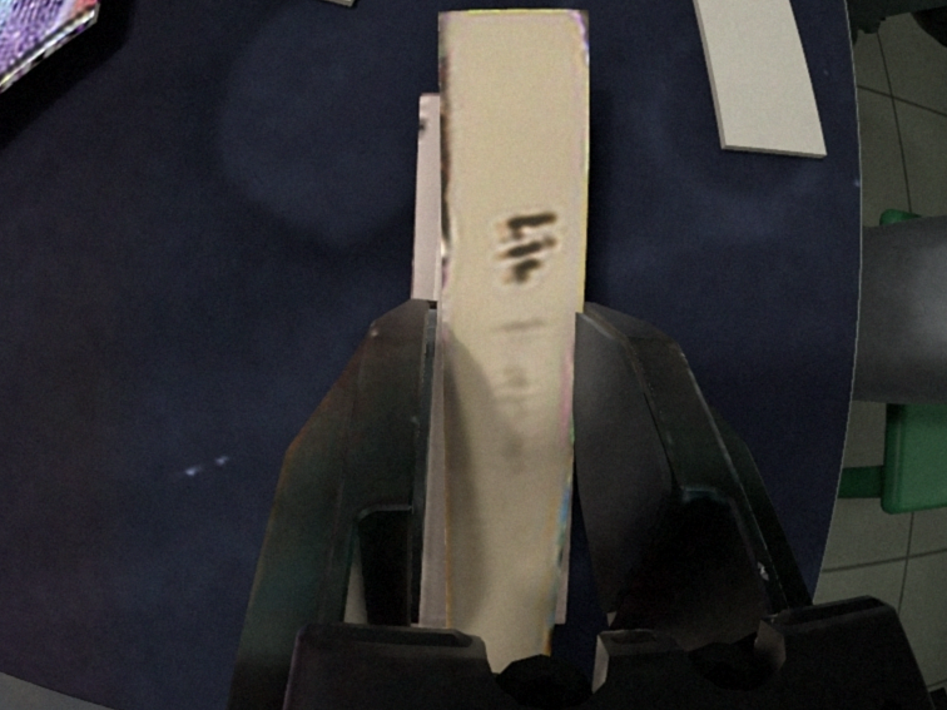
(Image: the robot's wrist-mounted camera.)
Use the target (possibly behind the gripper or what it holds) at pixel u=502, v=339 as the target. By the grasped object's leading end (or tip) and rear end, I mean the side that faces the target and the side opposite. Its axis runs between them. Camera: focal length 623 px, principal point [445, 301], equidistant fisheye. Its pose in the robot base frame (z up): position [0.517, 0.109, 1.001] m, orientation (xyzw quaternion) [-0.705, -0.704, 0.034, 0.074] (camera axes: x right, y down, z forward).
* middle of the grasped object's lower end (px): [507, 337]
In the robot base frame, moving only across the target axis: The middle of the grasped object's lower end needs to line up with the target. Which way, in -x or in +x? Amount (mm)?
1.2 mm -x
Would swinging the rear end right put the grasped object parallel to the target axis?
yes
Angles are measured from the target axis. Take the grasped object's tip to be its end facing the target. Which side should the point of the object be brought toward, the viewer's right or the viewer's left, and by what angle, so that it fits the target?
The viewer's left, 3°
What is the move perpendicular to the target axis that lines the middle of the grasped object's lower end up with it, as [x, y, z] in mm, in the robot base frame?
[-1.2, 1.5, 0.0]
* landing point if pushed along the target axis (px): [494, 345]
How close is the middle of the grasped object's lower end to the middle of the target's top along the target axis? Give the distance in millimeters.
Unclear from nearly end-on: probably 9 to 22 mm. A look from the side would settle it.
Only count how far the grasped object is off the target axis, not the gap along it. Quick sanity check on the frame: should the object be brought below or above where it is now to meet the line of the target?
Above
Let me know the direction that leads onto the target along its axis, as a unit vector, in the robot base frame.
[0.00, 0.00, -1.00]
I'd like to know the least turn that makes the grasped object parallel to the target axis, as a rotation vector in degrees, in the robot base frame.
[-3, -2, 0]
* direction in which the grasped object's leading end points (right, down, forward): [-0.01, 0.11, 0.99]
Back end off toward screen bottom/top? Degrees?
Toward screen bottom, 2°
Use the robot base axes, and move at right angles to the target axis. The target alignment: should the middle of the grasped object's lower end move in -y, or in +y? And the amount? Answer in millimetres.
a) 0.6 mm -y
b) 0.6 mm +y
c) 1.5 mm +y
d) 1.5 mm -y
c
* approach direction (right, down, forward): [-0.06, 0.15, 0.99]
